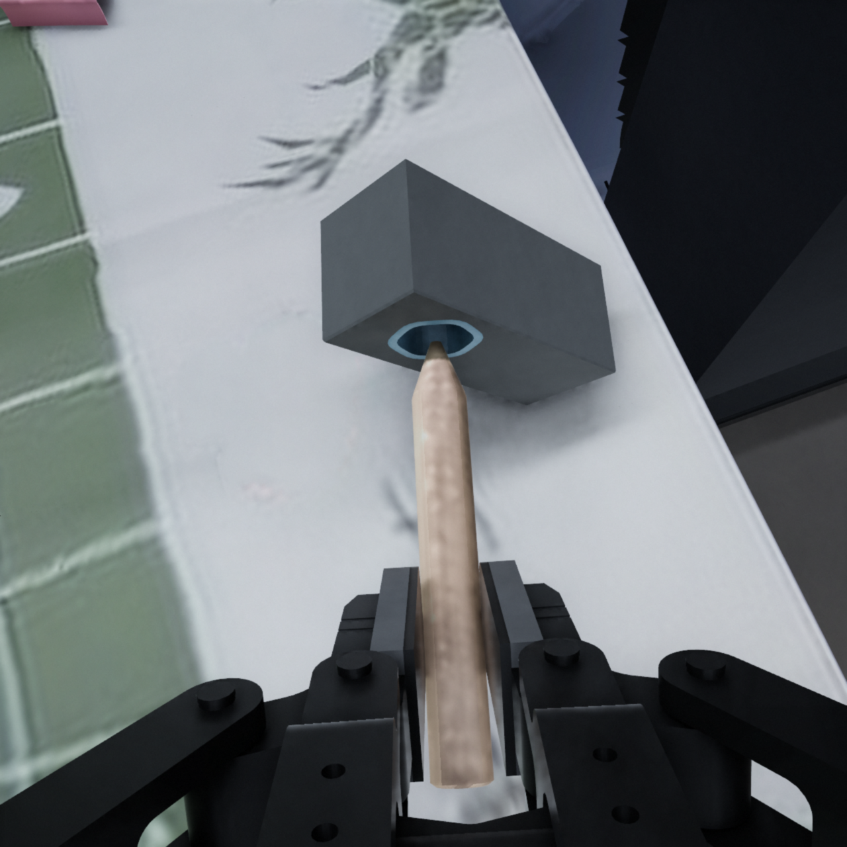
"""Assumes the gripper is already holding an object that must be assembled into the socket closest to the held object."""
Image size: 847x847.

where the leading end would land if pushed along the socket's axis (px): (435, 335)
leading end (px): (435, 343)
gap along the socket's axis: 2 mm

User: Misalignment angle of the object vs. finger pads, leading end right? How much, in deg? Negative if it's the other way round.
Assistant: 0
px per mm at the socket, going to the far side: 1.8
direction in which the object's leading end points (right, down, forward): [-0.05, -0.95, 0.32]

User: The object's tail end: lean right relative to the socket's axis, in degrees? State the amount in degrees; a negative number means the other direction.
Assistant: 0

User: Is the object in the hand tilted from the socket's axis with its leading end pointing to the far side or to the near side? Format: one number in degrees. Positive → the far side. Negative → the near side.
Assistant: 0
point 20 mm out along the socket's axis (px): (440, 423)

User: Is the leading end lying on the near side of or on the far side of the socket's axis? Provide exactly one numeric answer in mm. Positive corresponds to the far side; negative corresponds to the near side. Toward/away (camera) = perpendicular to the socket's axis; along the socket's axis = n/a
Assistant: -3

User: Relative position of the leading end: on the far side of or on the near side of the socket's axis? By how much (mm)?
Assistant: 3 mm to the near side
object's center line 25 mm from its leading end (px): (442, 450)
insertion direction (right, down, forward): [-0.06, -0.94, 0.32]
